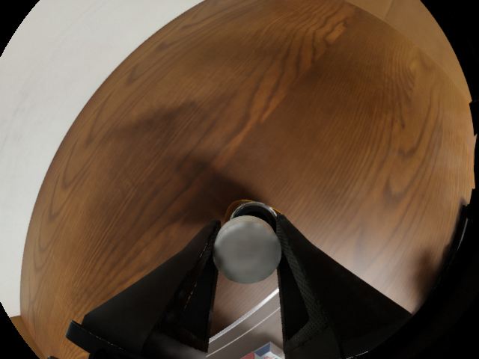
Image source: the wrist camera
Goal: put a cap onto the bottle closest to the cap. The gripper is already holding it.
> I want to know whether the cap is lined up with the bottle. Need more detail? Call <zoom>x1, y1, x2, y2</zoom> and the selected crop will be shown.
<zoom>180, 190, 300, 310</zoom>
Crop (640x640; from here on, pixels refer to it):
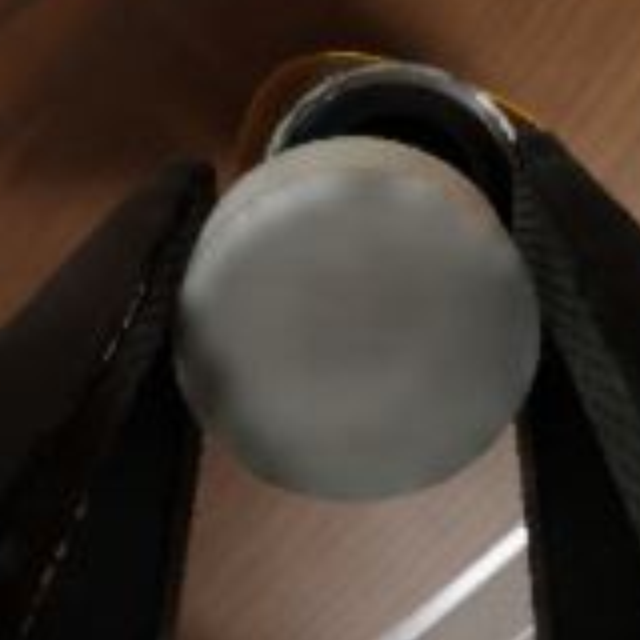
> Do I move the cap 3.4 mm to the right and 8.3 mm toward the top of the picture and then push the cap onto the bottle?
Not yet. Swing the cap's back end 6 deg to the left and 9 deg toward the top of the picture, pivoting on its leading end. Then make that move, and guide it straight on.
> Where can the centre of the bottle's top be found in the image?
x=390, y=205
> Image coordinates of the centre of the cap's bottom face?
x=352, y=296
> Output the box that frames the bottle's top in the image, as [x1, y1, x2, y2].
[265, 80, 516, 329]
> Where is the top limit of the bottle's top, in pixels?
x=390, y=78
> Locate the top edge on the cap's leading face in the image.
x=353, y=136
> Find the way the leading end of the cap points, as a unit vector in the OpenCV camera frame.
[0.01, 0.04, 1.00]
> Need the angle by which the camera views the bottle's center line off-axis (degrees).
4 deg
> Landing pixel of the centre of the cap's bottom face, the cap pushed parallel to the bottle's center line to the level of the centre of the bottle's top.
x=356, y=289
